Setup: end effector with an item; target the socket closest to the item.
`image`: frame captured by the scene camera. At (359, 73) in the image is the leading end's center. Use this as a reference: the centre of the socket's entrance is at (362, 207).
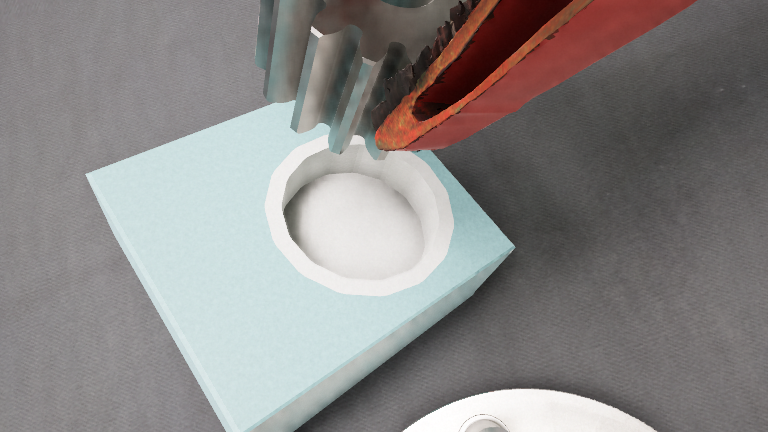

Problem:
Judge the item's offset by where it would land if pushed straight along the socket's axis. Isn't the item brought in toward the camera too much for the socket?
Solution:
No

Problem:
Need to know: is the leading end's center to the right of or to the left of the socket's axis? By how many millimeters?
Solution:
left, 9 mm

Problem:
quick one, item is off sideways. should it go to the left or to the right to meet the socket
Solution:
to the right

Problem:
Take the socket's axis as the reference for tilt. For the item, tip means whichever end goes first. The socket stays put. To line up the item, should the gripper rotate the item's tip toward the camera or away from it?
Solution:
Rotate the tip 4° toward the camera.

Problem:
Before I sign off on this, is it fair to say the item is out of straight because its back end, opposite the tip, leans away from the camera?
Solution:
No

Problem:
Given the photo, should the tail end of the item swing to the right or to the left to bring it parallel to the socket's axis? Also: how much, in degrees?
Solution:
left, 5°

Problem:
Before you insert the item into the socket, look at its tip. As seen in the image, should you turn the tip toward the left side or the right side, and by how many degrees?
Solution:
The right side, 5 degrees
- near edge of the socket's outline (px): (344, 277)
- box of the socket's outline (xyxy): [282, 144, 439, 280]
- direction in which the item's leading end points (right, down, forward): [-0.28, 0.43, 0.86]
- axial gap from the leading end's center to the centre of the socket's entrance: 47 mm
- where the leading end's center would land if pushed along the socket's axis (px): (331, 195)
